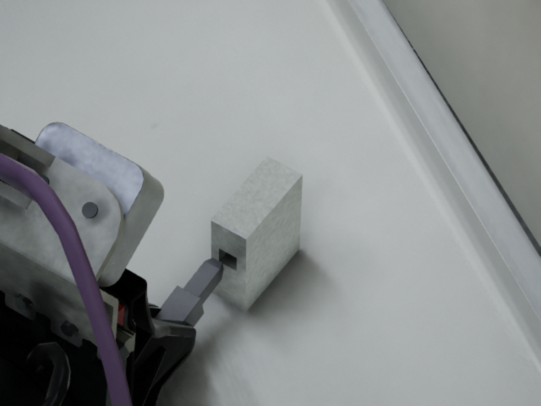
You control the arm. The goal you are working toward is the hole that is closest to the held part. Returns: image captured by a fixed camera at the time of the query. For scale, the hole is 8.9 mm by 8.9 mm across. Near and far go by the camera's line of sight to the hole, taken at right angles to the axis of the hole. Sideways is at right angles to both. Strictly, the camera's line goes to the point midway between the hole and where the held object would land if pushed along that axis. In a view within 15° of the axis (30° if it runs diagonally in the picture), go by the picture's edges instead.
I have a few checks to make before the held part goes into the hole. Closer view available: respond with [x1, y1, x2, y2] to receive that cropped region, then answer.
[160, 220, 260, 320]
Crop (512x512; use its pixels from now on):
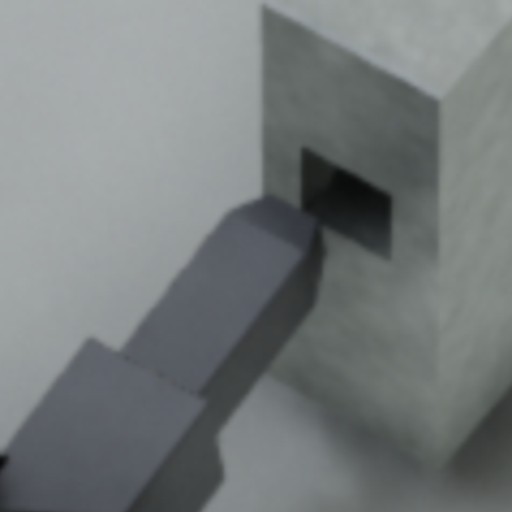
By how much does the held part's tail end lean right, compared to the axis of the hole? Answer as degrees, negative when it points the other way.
4
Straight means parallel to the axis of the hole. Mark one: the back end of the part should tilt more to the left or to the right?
left
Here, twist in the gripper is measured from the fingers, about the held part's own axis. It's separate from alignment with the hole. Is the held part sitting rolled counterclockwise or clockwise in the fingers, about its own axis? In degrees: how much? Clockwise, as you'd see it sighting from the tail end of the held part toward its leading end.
Counterclockwise, 1°
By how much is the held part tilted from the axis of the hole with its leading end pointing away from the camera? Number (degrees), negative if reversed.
-7
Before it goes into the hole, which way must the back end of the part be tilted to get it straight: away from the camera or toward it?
The back end must be tilted 7° toward the camera.
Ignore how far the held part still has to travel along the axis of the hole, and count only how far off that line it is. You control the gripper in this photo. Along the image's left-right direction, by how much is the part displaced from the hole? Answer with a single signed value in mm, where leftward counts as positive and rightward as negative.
+2.0 mm
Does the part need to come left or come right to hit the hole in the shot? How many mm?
Right, 2.0 mm
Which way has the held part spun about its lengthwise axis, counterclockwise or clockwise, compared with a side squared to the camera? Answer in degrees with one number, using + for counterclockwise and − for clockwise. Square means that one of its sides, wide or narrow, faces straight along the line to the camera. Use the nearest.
23
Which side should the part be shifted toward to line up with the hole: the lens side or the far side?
the lens side
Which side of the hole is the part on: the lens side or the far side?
the far side
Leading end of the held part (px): [298, 221]
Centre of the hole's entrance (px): [346, 204]
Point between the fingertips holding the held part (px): [74, 447]
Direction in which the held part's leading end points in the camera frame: [0.55, -0.72, 0.42]
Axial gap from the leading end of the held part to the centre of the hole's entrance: 1.8 mm
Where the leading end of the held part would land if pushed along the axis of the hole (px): [310, 206]
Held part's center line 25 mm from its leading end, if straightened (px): [118, 429]
